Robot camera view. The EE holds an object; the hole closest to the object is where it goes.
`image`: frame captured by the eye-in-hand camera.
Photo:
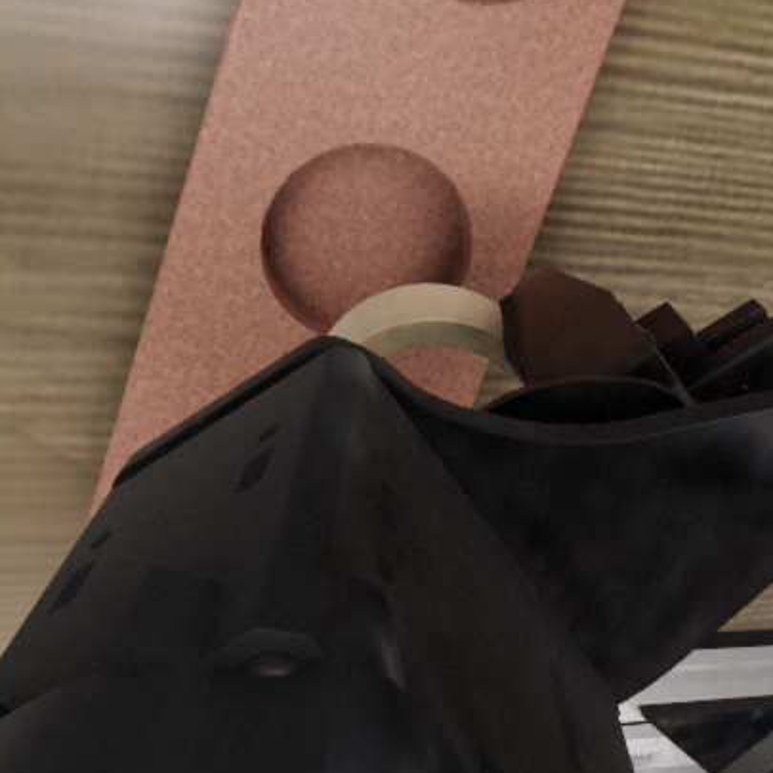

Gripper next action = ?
Tilt the object's rear end 7° right, pivoting on its leading end. Shift the object 1.9 mm left and 17.4 mm towards the camera. Then guide it straight in.

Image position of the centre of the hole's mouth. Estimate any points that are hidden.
[368, 246]

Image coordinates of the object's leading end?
[426, 386]

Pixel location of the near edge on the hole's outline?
[335, 146]

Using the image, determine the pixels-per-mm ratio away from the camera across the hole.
4.5

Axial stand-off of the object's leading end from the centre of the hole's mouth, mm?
33.4 mm

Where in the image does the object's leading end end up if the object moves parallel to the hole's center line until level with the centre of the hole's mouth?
[401, 315]
